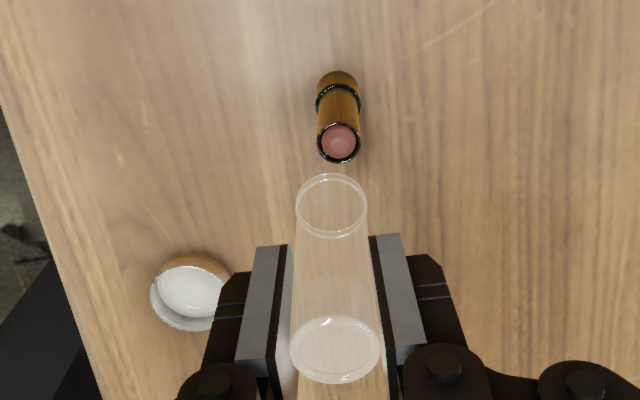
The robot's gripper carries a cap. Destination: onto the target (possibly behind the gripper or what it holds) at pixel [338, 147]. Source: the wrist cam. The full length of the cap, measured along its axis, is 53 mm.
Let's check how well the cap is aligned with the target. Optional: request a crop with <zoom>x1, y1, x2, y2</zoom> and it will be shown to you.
<zoom>210, 60, 430, 280</zoom>
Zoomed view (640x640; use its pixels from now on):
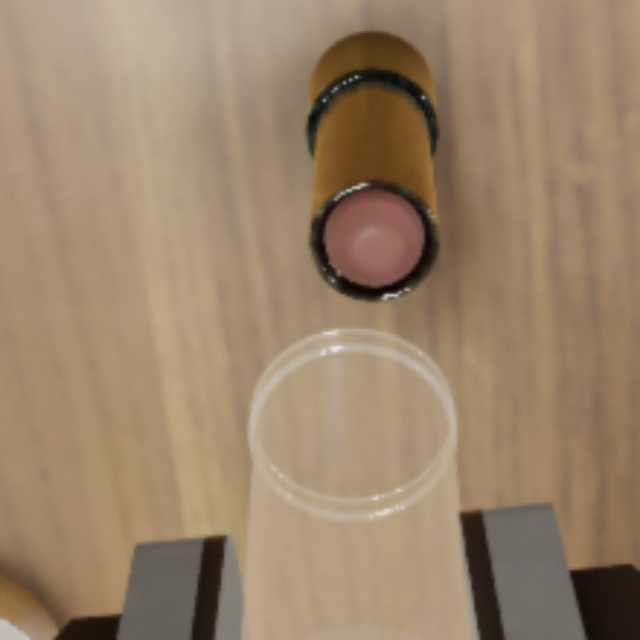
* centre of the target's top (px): [374, 253]
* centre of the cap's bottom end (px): [352, 416]
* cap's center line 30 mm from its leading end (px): [358, 629]
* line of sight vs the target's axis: 22°
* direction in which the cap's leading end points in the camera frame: [0.00, -0.52, 0.85]
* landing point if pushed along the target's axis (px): [354, 218]
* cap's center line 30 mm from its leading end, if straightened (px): [350, 603]
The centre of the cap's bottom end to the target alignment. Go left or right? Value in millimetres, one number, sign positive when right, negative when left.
2.3
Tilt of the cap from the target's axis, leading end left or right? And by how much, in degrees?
left, 1°
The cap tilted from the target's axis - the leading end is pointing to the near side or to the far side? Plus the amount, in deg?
near side, 5°
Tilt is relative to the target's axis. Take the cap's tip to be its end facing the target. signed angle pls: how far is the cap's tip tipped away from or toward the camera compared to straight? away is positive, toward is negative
-5°
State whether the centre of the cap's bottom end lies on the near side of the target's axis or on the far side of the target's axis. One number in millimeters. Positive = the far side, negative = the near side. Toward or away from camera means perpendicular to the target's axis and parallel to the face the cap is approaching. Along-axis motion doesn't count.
-4.3
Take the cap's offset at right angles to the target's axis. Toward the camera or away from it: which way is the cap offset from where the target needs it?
Toward
